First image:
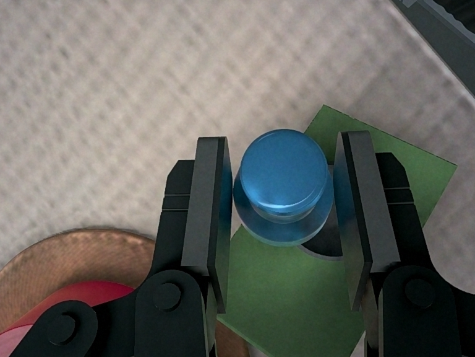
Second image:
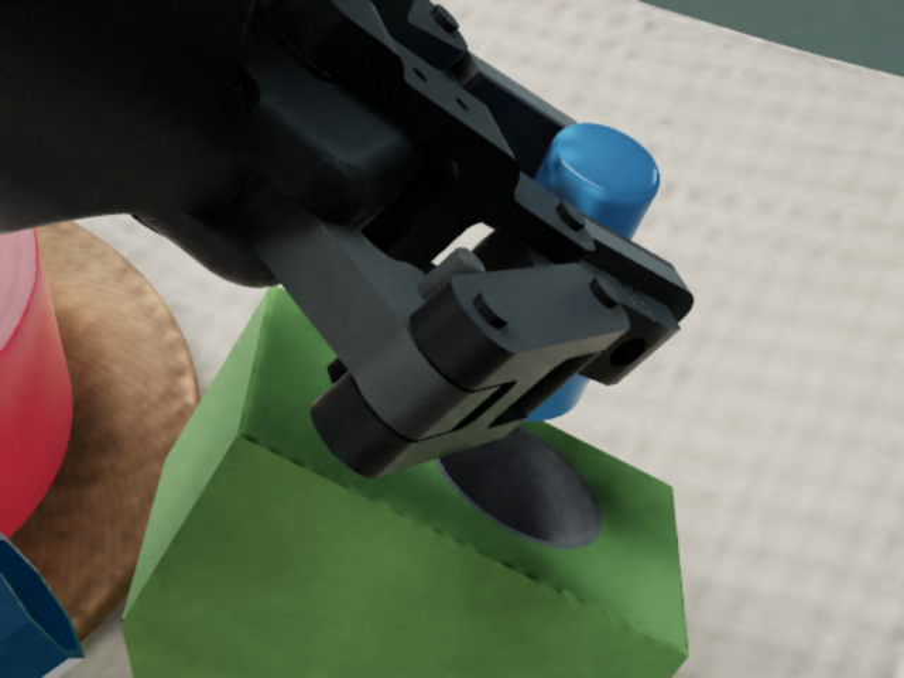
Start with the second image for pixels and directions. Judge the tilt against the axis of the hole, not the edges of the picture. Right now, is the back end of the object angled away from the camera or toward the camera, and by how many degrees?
Toward the camera, 14.3 degrees

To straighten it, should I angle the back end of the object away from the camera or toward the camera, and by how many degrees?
Away from the camera, 14.3 degrees

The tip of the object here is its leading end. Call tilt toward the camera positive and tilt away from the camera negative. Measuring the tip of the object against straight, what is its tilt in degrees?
-14.3°

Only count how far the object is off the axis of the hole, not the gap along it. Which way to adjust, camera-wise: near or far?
Near.

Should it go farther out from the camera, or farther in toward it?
Farther in toward the camera, 8.8 mm.

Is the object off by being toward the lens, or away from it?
Away from the lens, 8.8 mm.

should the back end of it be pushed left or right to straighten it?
right

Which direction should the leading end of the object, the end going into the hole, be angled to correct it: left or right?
left

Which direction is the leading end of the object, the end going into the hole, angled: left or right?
right

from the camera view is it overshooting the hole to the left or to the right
to the left

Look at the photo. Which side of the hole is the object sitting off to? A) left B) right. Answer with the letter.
A
